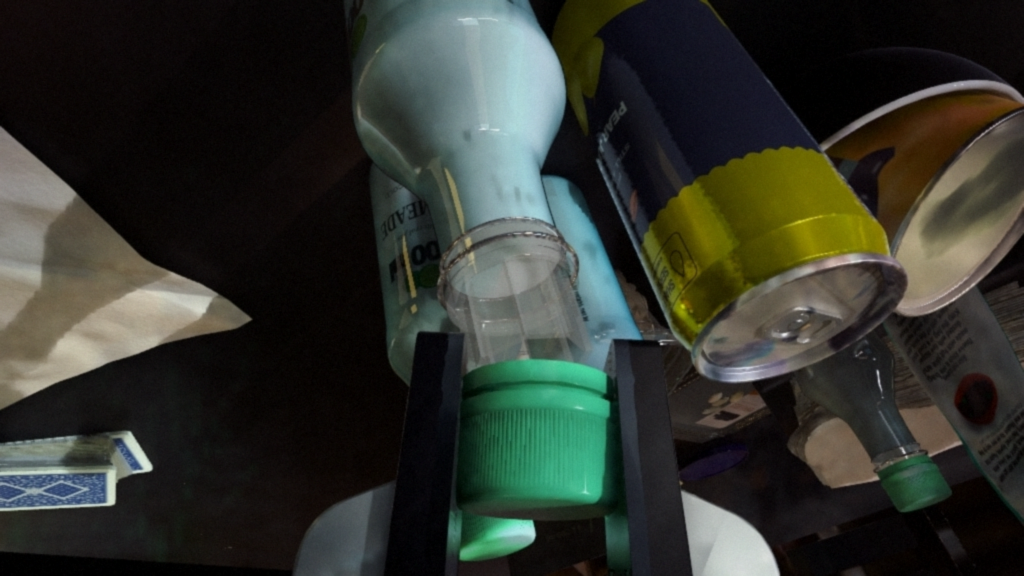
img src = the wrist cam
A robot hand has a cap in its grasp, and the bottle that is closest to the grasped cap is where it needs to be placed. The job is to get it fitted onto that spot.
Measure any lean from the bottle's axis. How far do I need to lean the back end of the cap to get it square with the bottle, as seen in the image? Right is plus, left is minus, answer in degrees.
15°
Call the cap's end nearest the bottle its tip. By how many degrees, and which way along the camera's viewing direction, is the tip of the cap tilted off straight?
7° toward the camera
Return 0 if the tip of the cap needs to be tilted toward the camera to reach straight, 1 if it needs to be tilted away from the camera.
1
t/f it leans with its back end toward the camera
false
